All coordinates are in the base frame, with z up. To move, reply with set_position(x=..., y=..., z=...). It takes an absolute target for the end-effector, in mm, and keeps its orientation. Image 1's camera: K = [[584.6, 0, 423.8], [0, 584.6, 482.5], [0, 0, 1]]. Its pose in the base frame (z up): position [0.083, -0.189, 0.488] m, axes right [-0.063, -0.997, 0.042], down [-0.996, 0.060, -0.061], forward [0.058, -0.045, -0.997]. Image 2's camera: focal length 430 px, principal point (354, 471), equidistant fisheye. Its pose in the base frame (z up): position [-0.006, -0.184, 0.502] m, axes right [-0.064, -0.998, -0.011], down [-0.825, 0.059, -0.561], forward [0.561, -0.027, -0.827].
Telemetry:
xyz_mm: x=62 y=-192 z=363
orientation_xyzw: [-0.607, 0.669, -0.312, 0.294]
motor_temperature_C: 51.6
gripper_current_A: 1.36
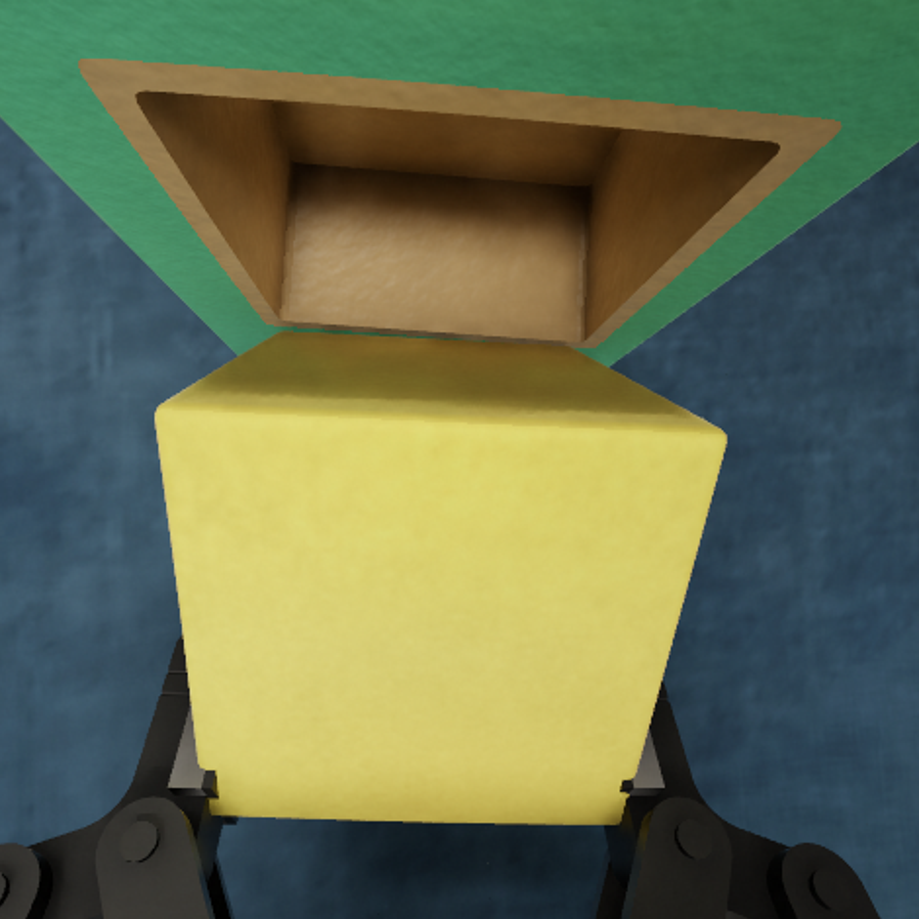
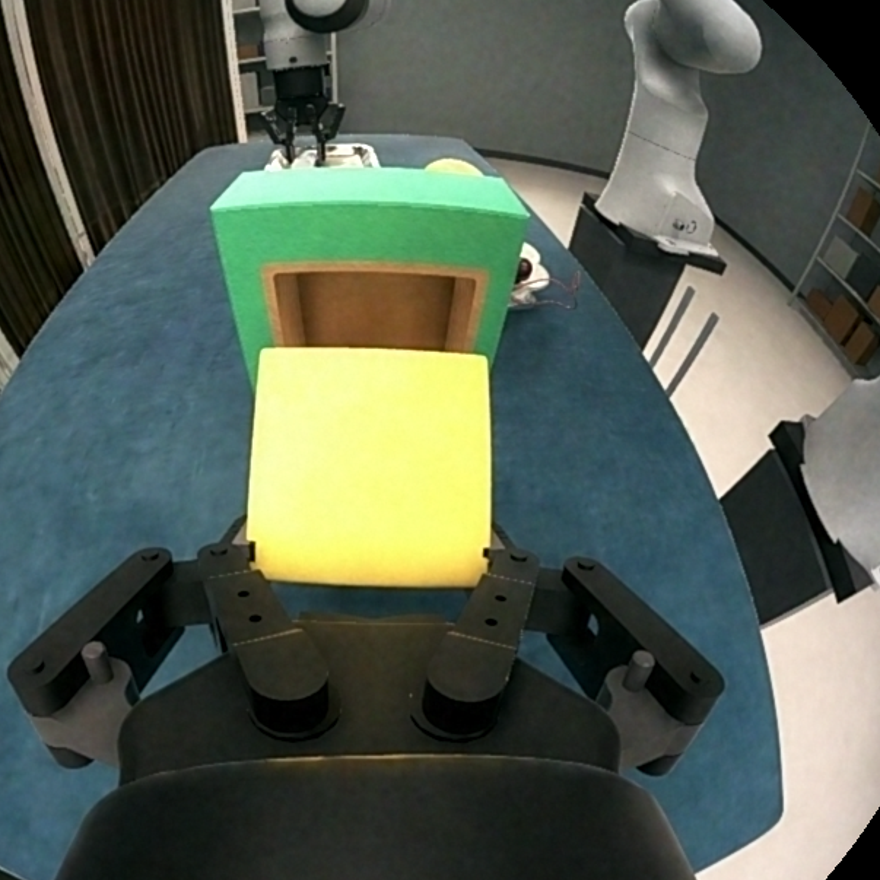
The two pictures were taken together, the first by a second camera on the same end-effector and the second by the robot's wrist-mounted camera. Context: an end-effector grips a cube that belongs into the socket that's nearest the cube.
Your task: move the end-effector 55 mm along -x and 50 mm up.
set_position(x=7, y=-192, z=413)
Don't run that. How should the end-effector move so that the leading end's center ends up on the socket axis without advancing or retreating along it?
set_position(x=62, y=-192, z=368)
